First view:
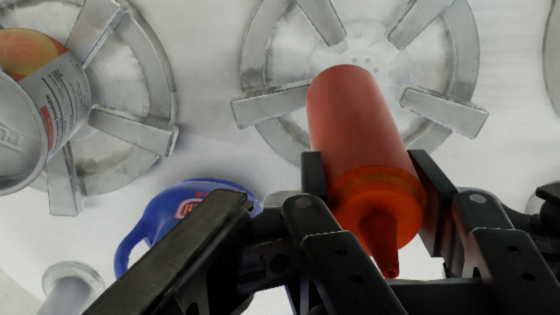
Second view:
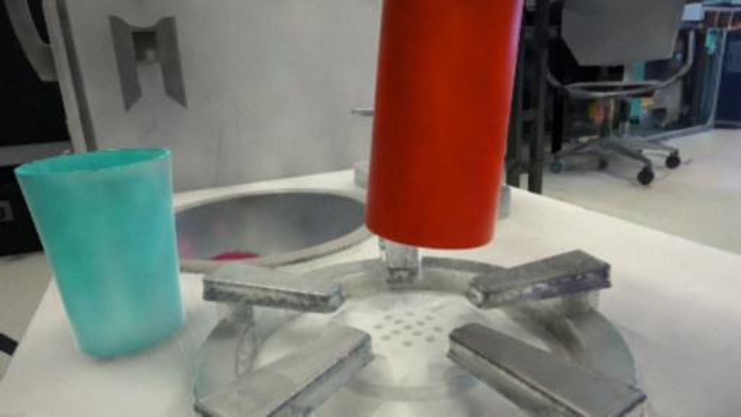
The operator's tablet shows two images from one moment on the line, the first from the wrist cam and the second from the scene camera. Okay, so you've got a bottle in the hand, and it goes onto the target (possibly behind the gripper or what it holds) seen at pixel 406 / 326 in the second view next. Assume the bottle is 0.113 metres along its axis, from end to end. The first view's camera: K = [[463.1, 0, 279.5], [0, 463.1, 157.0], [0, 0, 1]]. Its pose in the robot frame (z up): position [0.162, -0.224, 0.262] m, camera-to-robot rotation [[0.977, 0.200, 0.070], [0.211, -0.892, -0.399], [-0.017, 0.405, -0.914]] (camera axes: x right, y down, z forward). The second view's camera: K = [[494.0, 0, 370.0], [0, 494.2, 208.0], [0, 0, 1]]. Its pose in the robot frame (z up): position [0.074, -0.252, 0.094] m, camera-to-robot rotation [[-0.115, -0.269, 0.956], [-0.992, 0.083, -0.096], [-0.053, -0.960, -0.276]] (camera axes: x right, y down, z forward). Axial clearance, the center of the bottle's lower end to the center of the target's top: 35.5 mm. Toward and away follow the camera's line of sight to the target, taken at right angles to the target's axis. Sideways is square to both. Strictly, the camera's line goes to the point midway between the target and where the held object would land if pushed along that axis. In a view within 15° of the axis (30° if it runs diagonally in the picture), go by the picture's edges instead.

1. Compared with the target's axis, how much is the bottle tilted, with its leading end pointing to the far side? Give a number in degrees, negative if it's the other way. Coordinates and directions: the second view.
-4
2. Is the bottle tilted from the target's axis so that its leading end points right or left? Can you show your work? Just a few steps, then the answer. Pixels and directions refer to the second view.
Leading end at (428, 231)
50 mm back along its center line: (448, 42)
If it were straight, that would be at (423, 40)
The difference has a component of 25.3 px right
At about 4.02 px/mm, that's 25.3 / 4.02 = 6.3 mm
Its tail end leans asin(6.3 / 50) = 7° that way, so its leading end points left
Answer: Left
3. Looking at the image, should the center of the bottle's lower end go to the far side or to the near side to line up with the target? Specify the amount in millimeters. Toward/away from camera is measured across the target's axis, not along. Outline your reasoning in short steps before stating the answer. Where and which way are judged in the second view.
The second view: leading end at (428, 231), target at (406, 326)
The first view: leading end at (342, 98), target at (359, 75)
Let g be the gap along the axis, d the offset away from the second view's camera, and s the offset to the right in the second view
s ≈ 7.2 mm
In the second view it looks 25.5 mm out along the axis: 0.87 g + 0.49 d - 0.01 s = 25.5
In the first view it looks 5.3 mm out along the axis: 0.28 g + 0.79 d + 0.54 s = 5.3
Solving: g = 35.5 mm, d = -10.8 mm
Answer: Far side, 10.8 mm
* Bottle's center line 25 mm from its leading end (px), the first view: (349, 123)
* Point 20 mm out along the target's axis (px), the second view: (404, 268)
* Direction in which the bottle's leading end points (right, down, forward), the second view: [-0.08, 0.97, 0.22]
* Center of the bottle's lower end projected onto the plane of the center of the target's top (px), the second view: (430, 345)
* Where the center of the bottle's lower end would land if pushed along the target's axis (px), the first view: (335, 79)
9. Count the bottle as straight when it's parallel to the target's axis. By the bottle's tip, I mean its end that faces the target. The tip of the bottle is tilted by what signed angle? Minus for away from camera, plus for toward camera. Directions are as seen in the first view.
+8°
